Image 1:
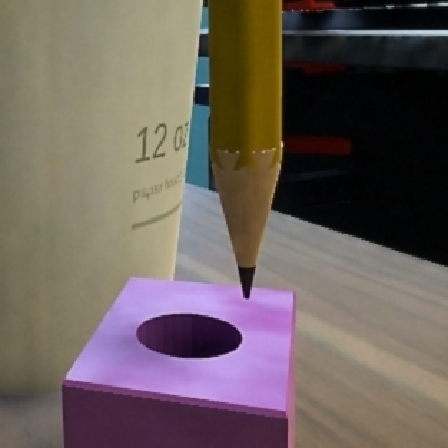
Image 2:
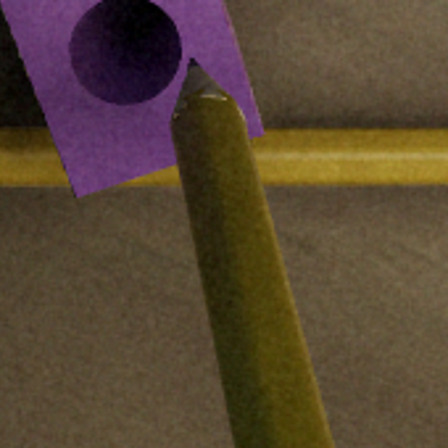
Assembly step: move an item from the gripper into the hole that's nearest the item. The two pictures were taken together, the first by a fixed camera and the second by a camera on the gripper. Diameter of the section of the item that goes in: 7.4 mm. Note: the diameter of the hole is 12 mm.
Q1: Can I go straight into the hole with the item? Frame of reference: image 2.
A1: Not yet. Swing the item's back end 4° nearer to the camera, pivoting on its leading end. Shift the item 7 mm to the left. Then push it straight in.
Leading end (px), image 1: (246, 297)
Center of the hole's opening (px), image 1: (188, 334)
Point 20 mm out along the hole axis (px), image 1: (185, 166)
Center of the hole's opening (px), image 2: (125, 51)
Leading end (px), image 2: (192, 60)
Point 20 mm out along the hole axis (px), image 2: (134, 118)
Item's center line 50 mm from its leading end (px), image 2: (248, 296)
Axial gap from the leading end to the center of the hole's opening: 6 mm
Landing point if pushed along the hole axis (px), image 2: (188, 42)
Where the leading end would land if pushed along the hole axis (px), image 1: (247, 346)
